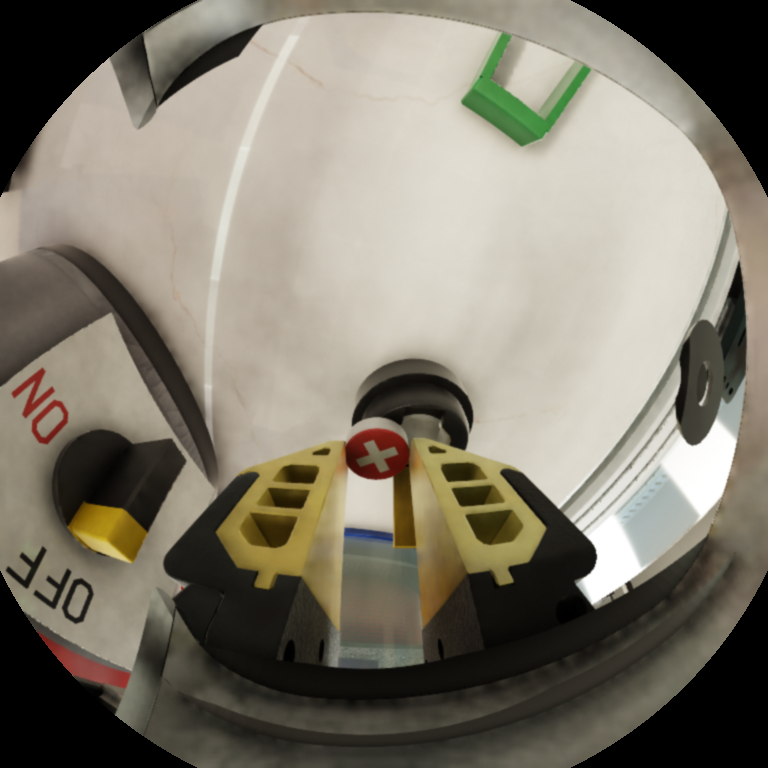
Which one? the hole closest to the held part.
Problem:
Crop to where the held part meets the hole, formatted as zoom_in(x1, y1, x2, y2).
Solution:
zoom_in(310, 330, 530, 550)
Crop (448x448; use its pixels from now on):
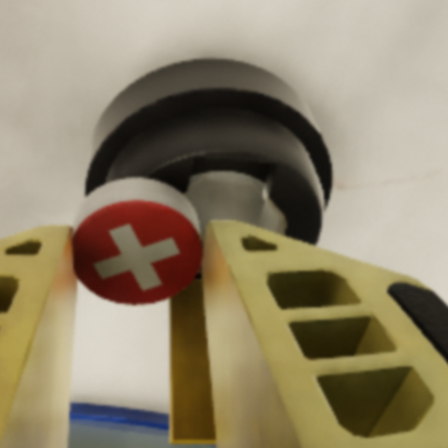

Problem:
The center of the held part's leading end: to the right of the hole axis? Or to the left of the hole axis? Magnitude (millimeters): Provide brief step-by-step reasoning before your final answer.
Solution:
Leading end at [135, 229], hole at [218, 231]
Gap along the axis ≈ 5.4 mm
Pushed straight in, it lands at [135, 210]
Its miss has a component of 81.1 px left
Scale that way ≈ 5.41 px/mm
Offset = 81.1 / 5.41 = 15.0 mm
=> 15.0 mm left

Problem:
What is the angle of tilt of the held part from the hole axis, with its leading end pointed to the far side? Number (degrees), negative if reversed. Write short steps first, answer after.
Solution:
Leading end at [135, 229]
10 mm back along its center line: [136, 266]
If it were straight, that would be at [135, 270]
The difference has a component of 4.0 px to the near side
At about 4.3 px/mm, that's 4.0 / 4.3 = 0.9 mm
Its tail end leans asin(0.9 / 10) = 5° that way, so its leading end points to the far side
=> 5

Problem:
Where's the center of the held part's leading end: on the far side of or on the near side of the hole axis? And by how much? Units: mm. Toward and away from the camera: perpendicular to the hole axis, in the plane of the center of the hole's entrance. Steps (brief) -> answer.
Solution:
Leading end at [135, 229], hole at [218, 231]
Gap along the axis ≈ 5.4 mm
Pushed straight in, it lands at [135, 210]
Its miss has a component of 28.6 px to the near side
Scale that way ≈ 4.03 px/mm
Offset = 28.6 / 4.03 = 7.1 mm
=> 7.1 mm to the near side

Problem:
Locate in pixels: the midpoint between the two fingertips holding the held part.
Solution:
[135, 242]

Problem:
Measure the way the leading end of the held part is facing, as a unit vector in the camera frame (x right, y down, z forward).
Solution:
[-0.03, -0.43, 0.90]

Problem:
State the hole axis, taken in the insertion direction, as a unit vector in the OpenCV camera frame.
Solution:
[-0.02, -0.51, 0.86]
